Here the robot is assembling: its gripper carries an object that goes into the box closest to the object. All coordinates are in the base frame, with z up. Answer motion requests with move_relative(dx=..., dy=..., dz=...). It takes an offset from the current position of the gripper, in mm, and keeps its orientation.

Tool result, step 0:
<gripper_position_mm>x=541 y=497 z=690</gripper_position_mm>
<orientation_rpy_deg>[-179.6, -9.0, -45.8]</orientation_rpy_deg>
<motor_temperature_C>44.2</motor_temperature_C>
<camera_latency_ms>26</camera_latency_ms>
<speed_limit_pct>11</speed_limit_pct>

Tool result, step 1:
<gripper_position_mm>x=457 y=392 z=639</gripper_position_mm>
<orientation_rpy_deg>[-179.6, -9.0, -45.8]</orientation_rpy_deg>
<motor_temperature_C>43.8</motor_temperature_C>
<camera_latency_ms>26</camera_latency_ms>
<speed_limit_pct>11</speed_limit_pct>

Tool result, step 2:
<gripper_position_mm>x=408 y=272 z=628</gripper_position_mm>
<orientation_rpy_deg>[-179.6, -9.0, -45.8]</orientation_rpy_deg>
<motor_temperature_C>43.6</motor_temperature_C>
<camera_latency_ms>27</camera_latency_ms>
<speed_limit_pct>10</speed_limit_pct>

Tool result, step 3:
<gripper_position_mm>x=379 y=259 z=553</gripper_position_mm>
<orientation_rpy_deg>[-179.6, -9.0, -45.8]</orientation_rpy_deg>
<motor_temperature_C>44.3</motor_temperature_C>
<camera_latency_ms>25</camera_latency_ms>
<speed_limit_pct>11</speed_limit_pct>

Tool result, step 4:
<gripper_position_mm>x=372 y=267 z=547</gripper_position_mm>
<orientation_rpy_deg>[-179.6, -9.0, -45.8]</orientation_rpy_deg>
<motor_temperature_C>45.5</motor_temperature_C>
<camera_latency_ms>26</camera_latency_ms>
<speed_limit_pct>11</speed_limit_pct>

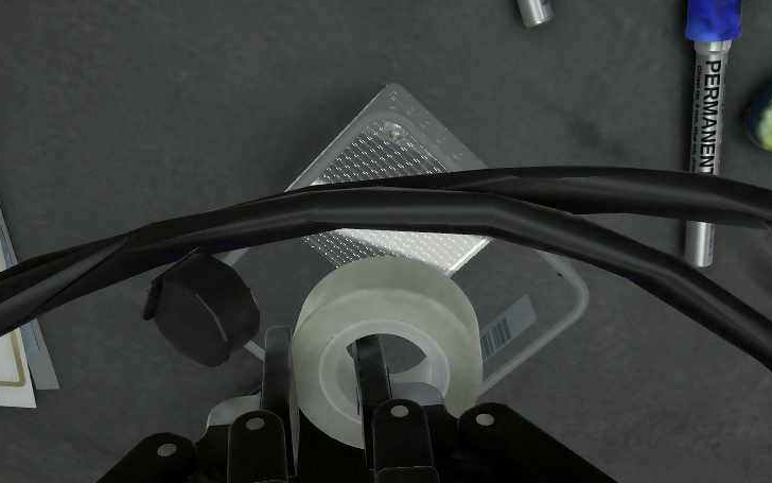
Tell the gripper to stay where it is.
move_relative(dx=0, dy=0, dz=0)
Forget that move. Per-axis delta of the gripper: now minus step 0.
x=-169 y=-230 z=-143
